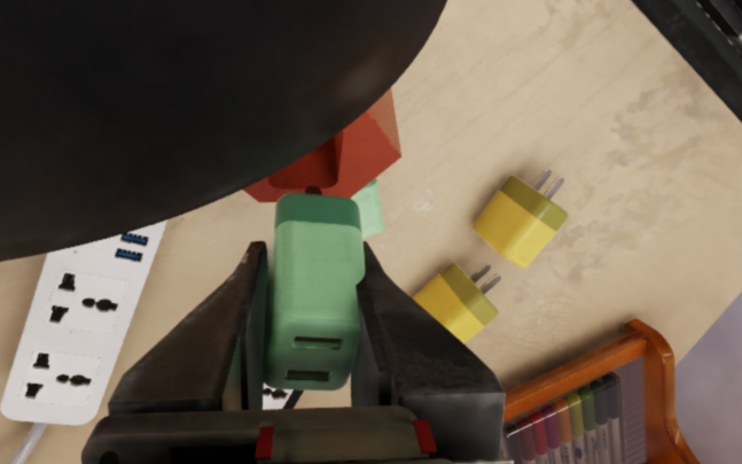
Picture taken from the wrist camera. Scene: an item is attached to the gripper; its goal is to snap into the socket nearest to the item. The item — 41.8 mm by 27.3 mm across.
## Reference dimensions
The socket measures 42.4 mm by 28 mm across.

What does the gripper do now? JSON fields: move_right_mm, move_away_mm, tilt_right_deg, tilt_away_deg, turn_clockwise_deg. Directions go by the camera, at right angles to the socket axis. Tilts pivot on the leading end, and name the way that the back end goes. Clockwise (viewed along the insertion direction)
{"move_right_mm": -2.1, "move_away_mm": -3.7, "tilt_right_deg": 1, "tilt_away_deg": 14, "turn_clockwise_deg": -7}
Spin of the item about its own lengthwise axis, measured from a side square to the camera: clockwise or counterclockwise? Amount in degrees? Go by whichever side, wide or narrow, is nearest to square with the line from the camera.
9° clockwise
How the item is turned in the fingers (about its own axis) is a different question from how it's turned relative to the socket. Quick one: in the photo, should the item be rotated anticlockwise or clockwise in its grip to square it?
It should be rotated anticlockwise in its grip.
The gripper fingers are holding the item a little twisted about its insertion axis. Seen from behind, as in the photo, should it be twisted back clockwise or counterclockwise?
Counterclockwise
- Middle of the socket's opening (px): (303, 159)
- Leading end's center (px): (310, 199)
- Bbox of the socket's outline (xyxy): [263, 123, 344, 189]
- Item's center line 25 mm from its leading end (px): (311, 254)
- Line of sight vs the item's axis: 46°
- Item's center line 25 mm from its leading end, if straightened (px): (312, 263)
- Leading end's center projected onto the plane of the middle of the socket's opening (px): (309, 164)
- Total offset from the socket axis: 4.3 mm
